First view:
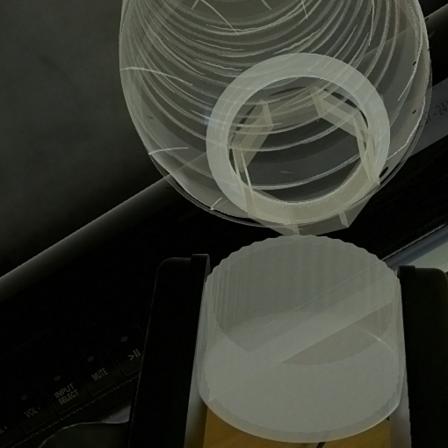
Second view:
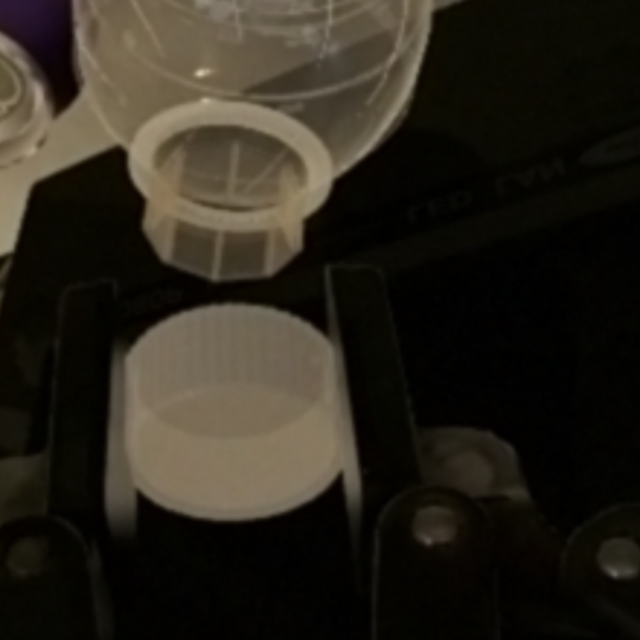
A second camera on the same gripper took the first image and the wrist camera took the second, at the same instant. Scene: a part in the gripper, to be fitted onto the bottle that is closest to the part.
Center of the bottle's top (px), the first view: (308, 177)
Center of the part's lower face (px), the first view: (303, 308)
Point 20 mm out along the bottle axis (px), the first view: (327, 240)
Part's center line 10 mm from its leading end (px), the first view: (301, 363)
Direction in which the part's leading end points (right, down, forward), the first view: [0.02, -0.70, 0.71]
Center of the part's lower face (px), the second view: (231, 379)
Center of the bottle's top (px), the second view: (222, 239)
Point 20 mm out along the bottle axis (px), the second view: (208, 356)
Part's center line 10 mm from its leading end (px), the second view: (233, 438)
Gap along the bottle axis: 26.9 mm
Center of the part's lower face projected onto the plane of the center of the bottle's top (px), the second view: (248, 214)
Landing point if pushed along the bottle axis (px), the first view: (281, 214)
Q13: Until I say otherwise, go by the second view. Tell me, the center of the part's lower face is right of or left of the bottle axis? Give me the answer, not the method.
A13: Right
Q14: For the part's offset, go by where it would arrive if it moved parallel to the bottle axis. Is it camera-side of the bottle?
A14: Yes.
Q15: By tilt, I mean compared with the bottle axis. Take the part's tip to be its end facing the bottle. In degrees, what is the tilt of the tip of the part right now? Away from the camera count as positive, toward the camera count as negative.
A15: +13.9°
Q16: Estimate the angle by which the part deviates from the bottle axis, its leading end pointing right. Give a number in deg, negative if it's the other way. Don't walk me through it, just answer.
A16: -6.3
